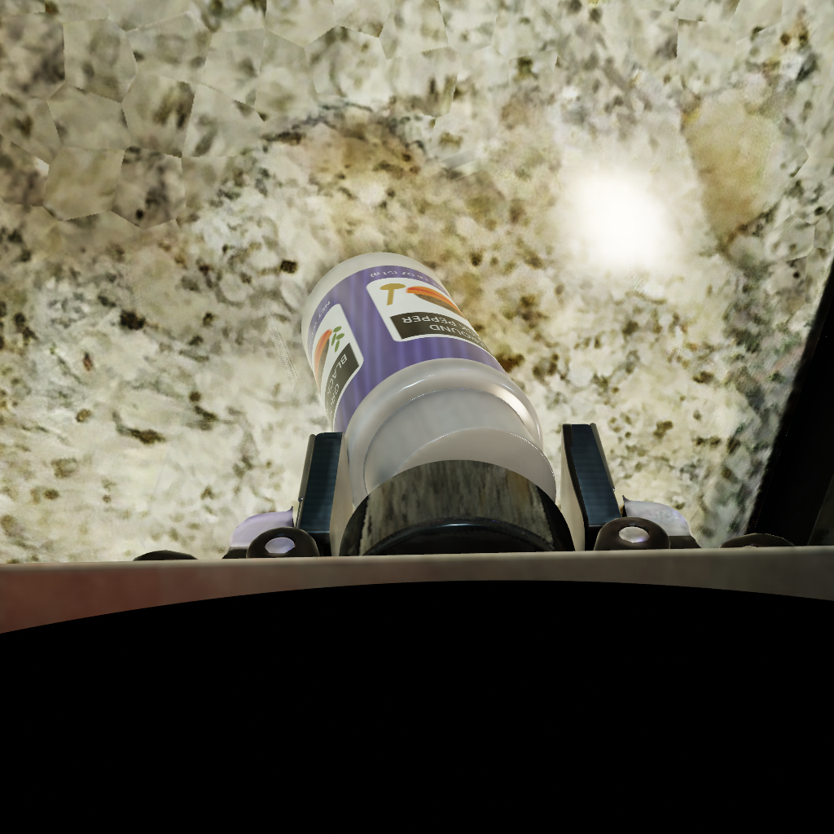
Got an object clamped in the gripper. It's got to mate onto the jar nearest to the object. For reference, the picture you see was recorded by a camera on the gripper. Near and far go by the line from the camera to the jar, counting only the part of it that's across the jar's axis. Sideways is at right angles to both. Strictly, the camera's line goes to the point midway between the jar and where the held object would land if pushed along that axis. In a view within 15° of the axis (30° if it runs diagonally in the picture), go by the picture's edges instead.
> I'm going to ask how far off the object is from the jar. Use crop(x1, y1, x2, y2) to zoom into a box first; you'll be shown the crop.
crop(250, 270, 680, 700)
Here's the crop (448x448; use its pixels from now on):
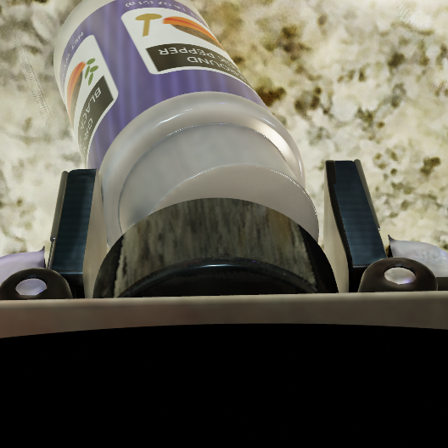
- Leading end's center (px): (214, 306)
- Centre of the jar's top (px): (229, 248)
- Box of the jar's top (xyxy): [134, 164, 319, 326]
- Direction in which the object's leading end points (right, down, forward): [0.00, -0.41, 0.91]
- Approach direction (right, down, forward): [-0.22, -0.45, 0.86]
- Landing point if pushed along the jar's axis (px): (189, 248)

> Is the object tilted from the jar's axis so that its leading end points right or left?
Right

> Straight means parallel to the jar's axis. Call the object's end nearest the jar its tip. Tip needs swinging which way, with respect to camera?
Toward the camera.

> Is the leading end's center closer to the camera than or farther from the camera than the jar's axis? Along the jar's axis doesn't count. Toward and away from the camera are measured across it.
Closer
